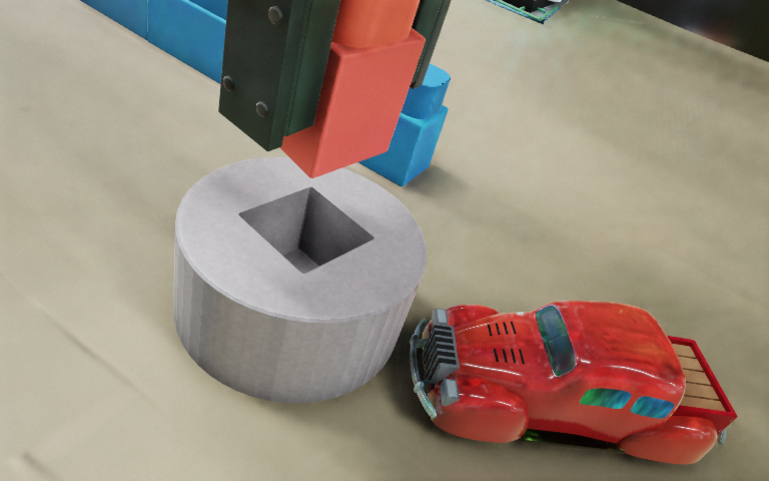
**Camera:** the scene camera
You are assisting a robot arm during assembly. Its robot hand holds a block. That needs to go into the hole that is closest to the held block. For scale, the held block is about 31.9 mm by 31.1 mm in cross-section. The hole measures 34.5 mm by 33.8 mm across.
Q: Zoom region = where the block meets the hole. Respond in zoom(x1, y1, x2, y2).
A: zoom(90, 0, 540, 450)
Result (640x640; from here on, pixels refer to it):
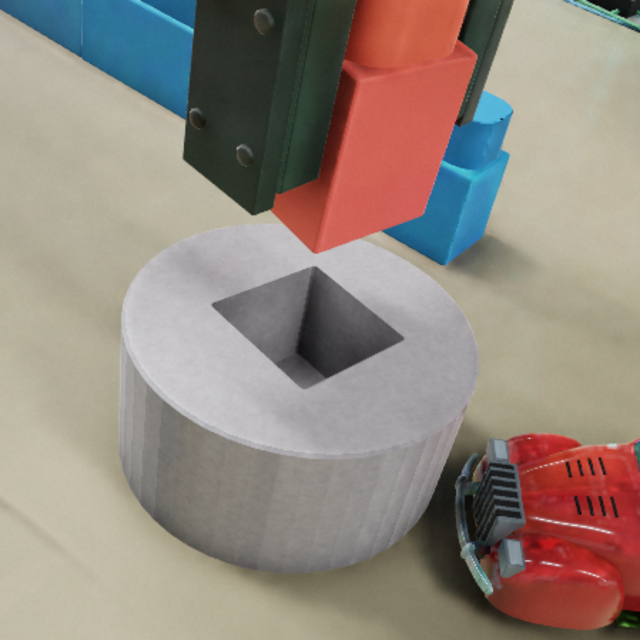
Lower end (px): [325, 190]
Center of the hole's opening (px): [309, 322]
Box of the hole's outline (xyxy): [209, 265, 406, 390]
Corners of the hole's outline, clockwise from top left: [209, 304], [315, 265], [406, 339], [303, 390]
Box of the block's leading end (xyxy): [222, 135, 424, 255]
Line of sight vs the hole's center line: 51°
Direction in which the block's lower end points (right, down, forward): [-0.27, 0.68, 0.68]
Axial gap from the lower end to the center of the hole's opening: 36.4 mm
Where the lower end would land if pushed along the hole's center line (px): [299, 319]
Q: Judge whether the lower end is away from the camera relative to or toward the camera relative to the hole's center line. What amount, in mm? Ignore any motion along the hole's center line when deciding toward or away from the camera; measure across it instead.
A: Away, 0.3 mm
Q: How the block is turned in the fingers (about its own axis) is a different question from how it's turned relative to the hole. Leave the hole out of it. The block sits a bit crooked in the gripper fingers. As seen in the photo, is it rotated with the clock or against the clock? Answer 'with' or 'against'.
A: with
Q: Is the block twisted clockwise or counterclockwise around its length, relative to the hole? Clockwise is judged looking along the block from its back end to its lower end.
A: Clockwise
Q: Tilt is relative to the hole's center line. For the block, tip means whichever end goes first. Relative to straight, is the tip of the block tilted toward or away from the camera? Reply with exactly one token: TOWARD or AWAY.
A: AWAY
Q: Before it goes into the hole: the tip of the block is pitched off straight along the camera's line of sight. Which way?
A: Away from the lens
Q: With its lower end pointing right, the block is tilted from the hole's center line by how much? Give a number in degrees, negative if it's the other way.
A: -2
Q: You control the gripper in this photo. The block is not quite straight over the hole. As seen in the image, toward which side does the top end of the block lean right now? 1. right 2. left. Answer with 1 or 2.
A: 1
